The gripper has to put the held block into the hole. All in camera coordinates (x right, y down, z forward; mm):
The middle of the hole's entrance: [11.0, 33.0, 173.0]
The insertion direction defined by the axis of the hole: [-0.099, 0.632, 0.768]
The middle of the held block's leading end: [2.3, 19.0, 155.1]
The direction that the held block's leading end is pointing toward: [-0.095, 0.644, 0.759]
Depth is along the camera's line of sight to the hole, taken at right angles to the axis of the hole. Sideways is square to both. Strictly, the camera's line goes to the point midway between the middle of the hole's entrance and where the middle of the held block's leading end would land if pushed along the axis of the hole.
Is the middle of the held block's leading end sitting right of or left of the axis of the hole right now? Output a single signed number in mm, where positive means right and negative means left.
-10.4
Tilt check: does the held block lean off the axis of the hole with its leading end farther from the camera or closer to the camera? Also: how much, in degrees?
closer, 1 degree
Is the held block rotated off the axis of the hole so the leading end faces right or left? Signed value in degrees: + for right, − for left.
0
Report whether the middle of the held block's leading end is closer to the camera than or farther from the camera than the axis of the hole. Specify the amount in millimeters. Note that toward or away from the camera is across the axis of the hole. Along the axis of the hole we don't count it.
closer, 3.1 mm
